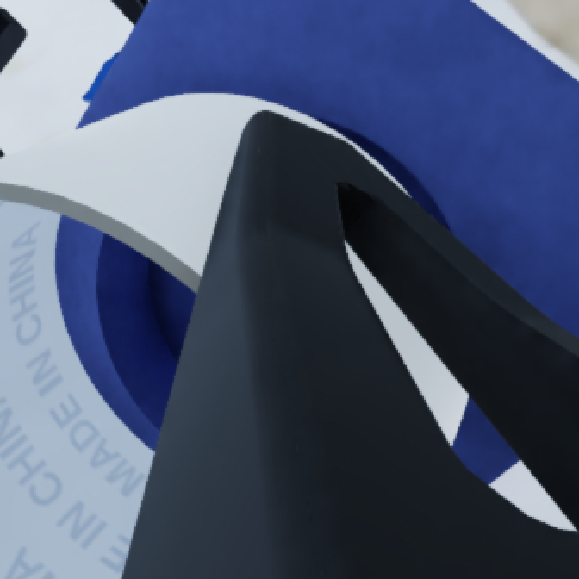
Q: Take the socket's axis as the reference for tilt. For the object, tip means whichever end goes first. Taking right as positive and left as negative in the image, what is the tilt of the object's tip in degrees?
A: 7°
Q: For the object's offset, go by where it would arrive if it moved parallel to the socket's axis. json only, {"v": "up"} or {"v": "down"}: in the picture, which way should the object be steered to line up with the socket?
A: {"v": "down"}
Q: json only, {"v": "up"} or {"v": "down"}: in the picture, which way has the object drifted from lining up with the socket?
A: {"v": "up"}
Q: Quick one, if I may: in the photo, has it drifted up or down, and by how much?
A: Up, 4.3 mm
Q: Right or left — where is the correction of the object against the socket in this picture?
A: Left
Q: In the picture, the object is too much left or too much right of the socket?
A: Too much right
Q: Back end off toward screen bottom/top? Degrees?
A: Toward screen bottom, 12°
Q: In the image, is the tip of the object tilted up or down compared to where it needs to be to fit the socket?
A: up
